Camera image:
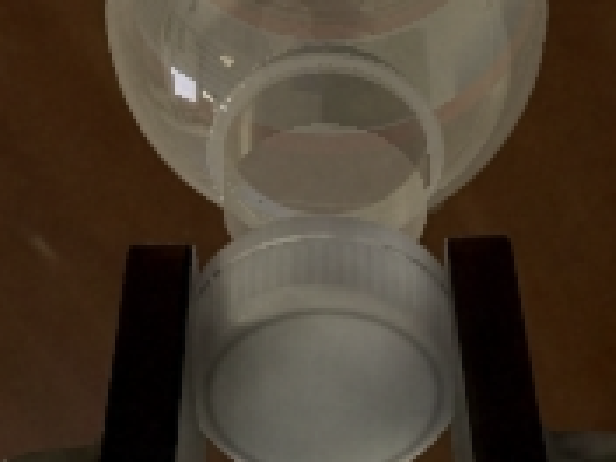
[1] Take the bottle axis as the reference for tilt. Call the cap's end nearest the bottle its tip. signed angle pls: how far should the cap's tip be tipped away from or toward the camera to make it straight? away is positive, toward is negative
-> +3°
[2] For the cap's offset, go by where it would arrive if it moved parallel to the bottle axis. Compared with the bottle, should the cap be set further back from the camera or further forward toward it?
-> Further back
